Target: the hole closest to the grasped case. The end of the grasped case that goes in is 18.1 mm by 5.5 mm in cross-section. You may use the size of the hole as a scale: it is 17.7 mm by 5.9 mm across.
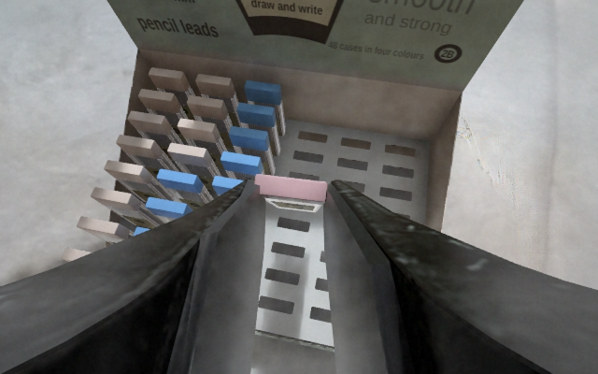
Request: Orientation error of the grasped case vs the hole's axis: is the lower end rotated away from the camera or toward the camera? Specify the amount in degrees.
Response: 17 degrees away
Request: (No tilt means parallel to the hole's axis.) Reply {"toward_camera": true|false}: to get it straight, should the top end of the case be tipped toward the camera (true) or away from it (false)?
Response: {"toward_camera": false}
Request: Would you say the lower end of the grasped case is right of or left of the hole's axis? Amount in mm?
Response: 3.3 mm right
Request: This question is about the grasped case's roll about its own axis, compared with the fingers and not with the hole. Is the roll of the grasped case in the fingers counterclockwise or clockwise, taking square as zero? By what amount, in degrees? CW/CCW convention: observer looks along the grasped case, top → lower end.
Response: 7 degrees clockwise
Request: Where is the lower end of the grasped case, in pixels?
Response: (297, 204)
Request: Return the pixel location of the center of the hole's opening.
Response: (293, 224)
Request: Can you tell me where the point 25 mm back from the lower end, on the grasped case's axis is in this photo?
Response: (295, 200)
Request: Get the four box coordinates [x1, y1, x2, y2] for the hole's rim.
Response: [276, 216, 310, 232]
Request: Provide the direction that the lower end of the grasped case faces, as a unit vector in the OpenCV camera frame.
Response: [0.02, 0.11, 0.99]
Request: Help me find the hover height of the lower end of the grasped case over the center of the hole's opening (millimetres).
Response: 31.3
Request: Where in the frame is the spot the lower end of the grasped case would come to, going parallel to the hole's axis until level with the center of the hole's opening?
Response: (299, 225)
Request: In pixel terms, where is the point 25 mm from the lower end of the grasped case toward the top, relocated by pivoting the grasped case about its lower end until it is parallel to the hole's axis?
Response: (294, 182)
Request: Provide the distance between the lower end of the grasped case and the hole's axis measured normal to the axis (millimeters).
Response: 3.4
